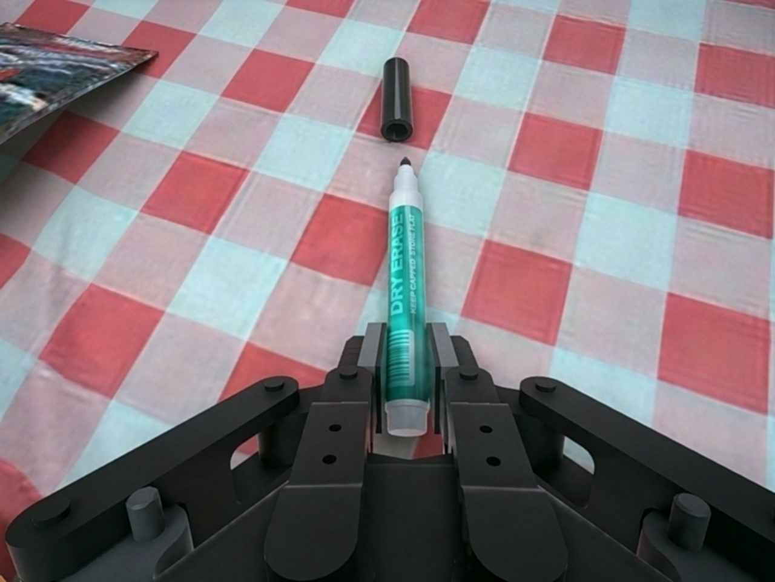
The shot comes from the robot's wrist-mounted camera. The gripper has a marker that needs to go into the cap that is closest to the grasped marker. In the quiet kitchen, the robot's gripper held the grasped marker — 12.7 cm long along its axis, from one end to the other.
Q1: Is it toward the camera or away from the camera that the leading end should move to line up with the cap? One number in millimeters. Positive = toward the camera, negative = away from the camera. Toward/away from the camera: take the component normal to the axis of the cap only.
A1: -2.3

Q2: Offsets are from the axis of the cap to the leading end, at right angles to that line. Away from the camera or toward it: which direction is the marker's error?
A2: Toward the camera.

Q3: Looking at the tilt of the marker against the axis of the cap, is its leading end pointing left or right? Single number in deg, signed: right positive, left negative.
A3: +1

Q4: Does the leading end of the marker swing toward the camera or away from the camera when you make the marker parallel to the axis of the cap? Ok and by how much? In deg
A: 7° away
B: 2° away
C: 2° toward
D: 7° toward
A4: D

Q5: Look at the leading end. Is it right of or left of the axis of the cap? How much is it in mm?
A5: Right, 4.1 mm

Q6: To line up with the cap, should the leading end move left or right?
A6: Left
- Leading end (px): (405, 157)
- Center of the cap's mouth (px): (396, 131)
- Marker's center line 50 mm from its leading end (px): (406, 241)
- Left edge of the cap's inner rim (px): (385, 131)
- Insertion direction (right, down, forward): [0.00, -0.92, 0.39]
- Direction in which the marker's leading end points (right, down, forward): [0.02, -0.86, 0.50]
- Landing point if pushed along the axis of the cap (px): (405, 127)
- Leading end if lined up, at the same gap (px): (397, 160)
